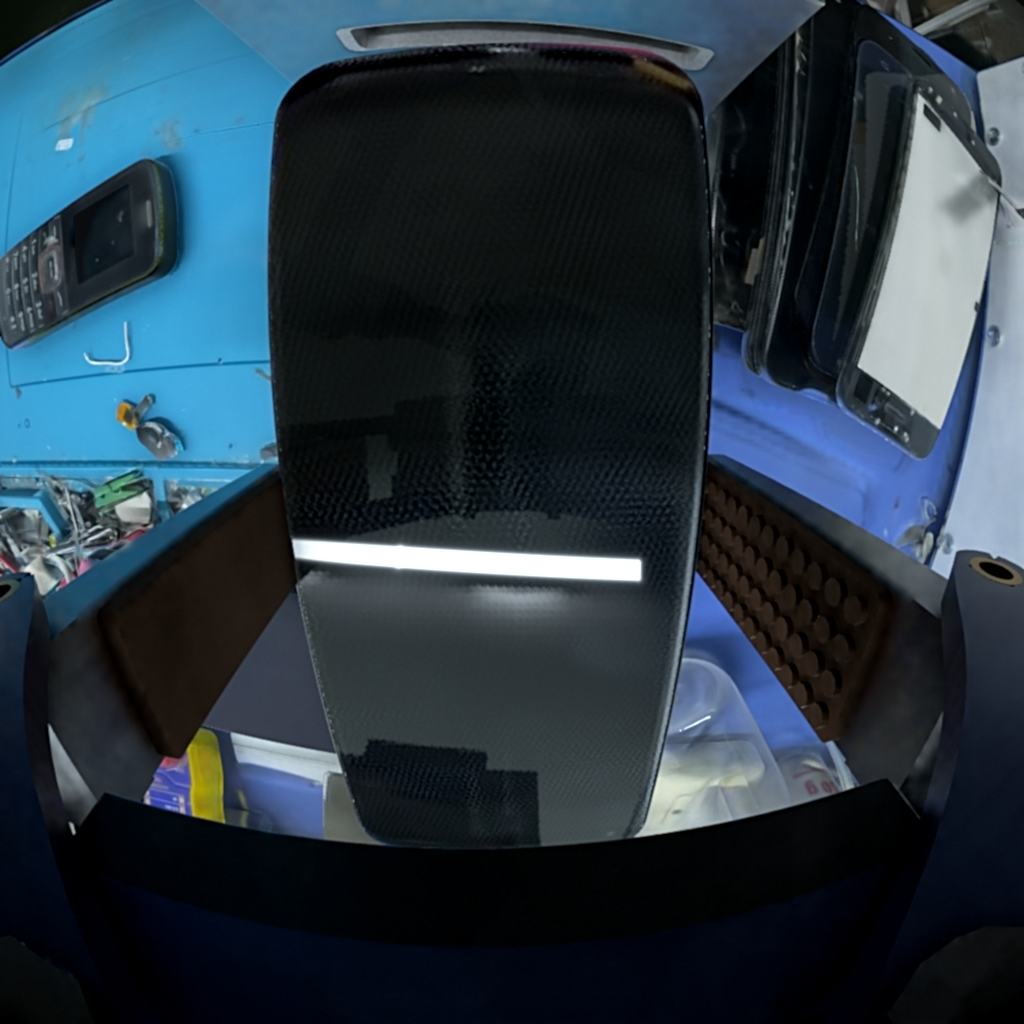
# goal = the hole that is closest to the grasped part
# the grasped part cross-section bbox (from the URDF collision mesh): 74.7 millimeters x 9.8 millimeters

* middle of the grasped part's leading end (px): [488, 52]
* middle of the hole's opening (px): [524, 34]
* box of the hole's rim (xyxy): [348, 29, 701, 68]
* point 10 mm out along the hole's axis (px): [521, 69]
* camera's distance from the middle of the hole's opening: 12.7 cm
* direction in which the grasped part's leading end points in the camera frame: [-0.01, -0.96, -0.29]
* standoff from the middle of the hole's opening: 16.9 mm
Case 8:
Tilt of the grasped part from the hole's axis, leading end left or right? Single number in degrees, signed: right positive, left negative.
-4
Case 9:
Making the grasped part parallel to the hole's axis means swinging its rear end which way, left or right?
left
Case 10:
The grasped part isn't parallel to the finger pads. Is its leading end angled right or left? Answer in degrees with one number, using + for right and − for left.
0
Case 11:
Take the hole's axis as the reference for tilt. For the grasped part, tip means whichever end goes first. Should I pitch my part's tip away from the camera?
No.
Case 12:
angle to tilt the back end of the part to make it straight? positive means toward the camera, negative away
-5°
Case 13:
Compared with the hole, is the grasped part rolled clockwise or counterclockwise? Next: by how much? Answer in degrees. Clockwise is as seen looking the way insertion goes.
1° clockwise
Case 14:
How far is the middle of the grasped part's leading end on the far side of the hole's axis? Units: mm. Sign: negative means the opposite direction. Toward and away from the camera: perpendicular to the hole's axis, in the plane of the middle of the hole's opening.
-18.4
